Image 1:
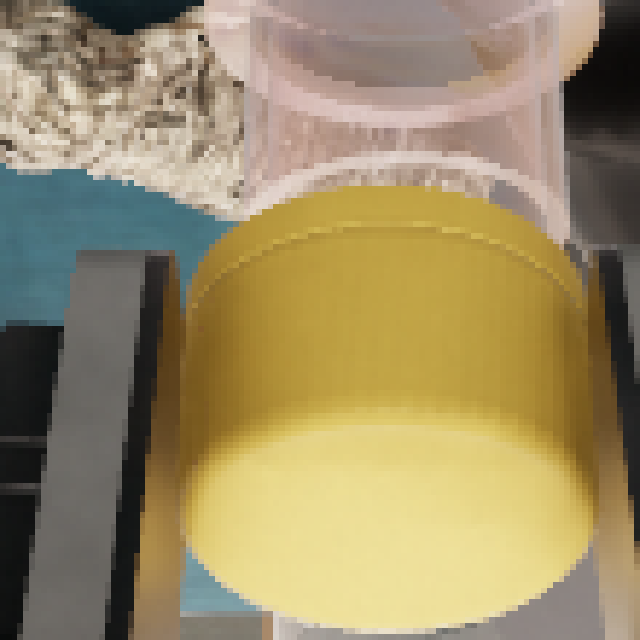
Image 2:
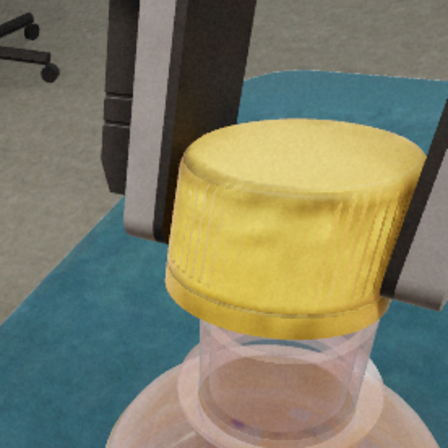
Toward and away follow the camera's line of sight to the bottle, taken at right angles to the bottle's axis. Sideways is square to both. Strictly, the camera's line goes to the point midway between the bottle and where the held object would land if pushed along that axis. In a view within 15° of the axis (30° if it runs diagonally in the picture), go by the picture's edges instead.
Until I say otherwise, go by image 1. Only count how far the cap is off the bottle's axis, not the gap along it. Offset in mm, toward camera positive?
-2.6 mm
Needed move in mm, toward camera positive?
2.6 mm
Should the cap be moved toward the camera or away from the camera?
toward the camera
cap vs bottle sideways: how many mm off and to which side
1.6 mm, left
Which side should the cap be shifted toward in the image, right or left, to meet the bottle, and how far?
Right, 1.6 mm
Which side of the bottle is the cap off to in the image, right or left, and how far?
Left, 1.6 mm
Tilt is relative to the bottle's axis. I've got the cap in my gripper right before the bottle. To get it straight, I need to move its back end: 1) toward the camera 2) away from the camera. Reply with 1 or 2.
2
